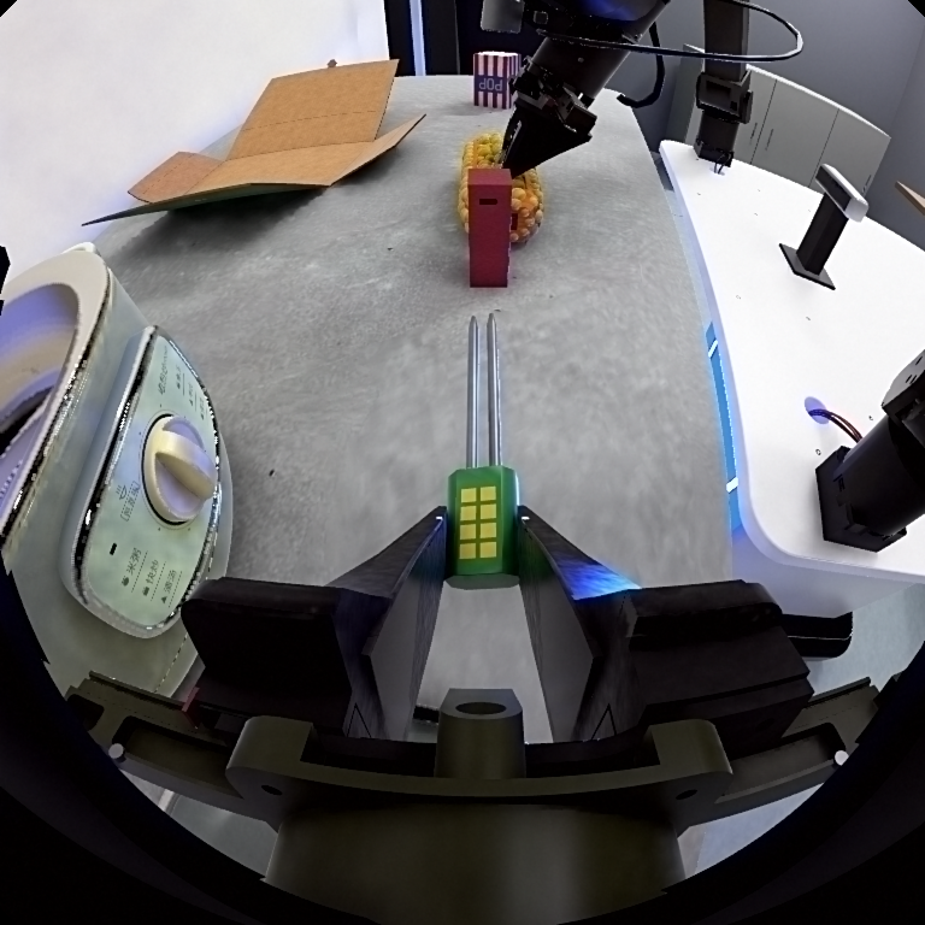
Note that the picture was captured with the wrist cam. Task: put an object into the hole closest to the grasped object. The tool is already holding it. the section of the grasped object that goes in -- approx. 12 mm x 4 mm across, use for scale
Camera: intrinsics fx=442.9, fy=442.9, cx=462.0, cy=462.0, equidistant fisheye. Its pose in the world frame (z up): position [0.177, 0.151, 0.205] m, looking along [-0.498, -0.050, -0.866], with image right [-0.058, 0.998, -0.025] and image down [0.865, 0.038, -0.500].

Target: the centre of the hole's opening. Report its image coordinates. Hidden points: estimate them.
(487, 201)
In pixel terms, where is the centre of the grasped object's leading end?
(482, 315)
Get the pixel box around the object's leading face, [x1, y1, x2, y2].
[470, 311, 494, 319]
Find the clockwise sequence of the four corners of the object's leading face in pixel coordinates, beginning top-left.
(470, 315), (493, 311), (494, 315), (471, 319)
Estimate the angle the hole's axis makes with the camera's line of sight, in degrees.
26 degrees
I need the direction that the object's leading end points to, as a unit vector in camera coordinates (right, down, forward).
[0.02, -0.85, 0.52]
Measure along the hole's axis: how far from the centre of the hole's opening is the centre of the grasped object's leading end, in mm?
118 mm
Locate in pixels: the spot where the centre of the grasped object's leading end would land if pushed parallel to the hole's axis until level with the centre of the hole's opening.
(479, 199)
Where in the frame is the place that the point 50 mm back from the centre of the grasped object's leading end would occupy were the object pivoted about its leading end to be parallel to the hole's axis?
(483, 404)
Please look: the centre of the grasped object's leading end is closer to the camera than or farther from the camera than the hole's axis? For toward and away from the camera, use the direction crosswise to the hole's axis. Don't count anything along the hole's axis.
closer
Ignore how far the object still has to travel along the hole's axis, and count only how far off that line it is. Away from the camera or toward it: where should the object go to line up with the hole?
Away from it
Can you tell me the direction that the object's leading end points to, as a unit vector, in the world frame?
[-1.00, -0.04, -0.03]
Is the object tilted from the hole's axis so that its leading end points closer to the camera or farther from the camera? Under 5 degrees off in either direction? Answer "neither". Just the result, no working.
neither
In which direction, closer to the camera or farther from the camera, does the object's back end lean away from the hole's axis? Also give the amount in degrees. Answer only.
closer, 1 degree
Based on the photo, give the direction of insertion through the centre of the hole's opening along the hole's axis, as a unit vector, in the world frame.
[-1.00, -0.04, 0.00]
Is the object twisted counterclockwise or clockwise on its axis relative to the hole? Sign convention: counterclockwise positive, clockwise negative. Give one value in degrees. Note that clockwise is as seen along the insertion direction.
12
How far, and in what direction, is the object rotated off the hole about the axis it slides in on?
12 degrees counterclockwise
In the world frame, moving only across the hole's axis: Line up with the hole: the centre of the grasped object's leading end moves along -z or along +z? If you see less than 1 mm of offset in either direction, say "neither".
-z
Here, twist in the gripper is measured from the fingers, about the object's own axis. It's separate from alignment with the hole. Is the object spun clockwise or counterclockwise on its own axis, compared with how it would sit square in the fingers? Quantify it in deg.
counterclockwise, 12 degrees
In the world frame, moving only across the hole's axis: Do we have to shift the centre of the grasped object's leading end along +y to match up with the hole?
yes
